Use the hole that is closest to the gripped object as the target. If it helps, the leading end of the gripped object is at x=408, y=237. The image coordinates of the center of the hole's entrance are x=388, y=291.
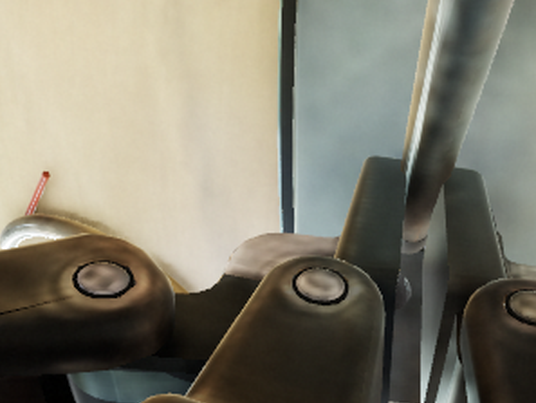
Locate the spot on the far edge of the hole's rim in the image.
x=386, y=271
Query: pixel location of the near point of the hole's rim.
x=390, y=311
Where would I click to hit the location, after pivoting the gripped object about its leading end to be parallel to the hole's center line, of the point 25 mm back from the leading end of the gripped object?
x=403, y=160
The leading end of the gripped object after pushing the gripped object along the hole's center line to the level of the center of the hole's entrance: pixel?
x=410, y=279
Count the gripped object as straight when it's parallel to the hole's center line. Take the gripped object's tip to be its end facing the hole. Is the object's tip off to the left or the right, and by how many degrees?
The left, 4°
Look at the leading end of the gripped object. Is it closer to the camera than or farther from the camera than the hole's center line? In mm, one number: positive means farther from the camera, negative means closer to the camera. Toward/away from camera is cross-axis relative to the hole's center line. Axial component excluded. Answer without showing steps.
2.6
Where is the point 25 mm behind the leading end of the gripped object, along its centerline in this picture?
x=418, y=197
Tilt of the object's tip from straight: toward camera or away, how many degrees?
Away, 18°
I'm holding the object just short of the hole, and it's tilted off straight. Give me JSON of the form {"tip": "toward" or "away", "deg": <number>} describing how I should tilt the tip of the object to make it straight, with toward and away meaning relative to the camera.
{"tip": "toward", "deg": 18}
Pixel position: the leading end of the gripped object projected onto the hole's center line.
x=382, y=249
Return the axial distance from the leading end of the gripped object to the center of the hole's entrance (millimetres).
18.7
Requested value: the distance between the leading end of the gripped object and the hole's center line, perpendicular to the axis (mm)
6.1
